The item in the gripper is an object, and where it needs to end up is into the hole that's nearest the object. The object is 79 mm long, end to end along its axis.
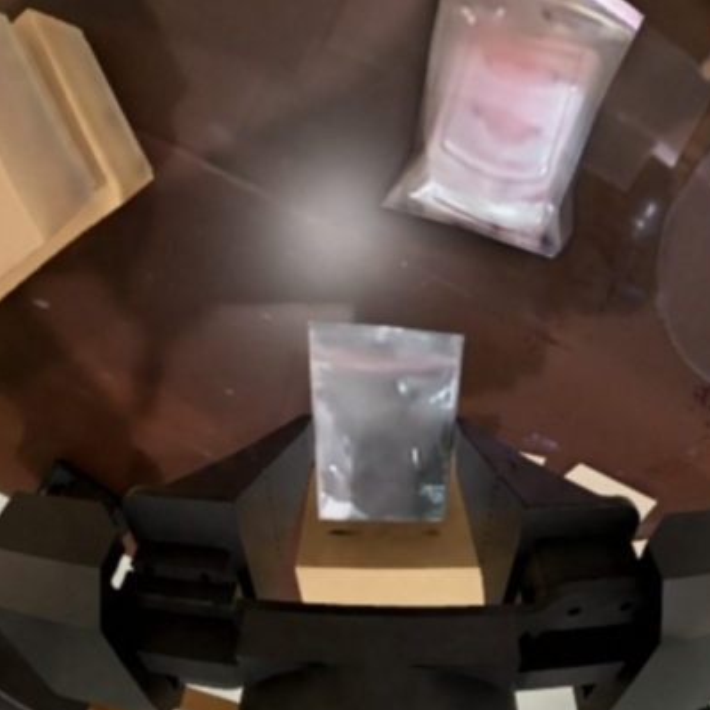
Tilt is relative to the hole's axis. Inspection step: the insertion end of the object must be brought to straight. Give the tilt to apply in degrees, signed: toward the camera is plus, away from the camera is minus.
-8°

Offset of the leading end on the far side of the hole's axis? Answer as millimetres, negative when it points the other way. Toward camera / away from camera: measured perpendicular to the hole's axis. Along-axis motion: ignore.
-16

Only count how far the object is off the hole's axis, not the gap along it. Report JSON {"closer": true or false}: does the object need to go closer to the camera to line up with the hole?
{"closer": false}

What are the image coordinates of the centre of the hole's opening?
(383, 533)

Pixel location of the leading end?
(381, 521)

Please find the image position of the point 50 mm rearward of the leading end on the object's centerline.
(381, 404)

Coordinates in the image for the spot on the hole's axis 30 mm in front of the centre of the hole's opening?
(381, 484)

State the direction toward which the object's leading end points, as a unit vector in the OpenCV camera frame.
[-0.01, 0.92, 0.40]

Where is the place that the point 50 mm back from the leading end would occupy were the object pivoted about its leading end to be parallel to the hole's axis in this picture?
(378, 416)

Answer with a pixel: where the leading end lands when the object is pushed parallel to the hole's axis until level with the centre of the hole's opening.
(382, 562)

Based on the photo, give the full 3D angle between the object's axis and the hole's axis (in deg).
8 deg
